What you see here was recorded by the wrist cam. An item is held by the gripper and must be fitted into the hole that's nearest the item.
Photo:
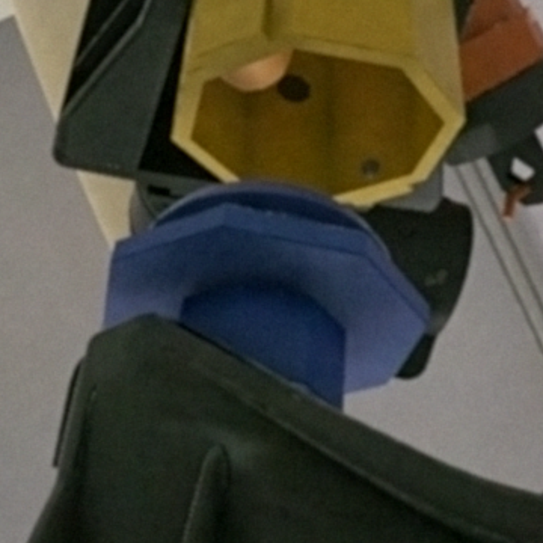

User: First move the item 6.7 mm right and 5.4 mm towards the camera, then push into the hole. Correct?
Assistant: Not yet. Swing the item's rear end 3 degrees right and 11 degrees away from the camera, pivoting on its leading end. Then make that move, and push it straight in.
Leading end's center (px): (268, 251)
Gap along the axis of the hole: 20.0 mm
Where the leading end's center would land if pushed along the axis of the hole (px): (274, 147)
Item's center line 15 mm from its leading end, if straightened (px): (263, 339)
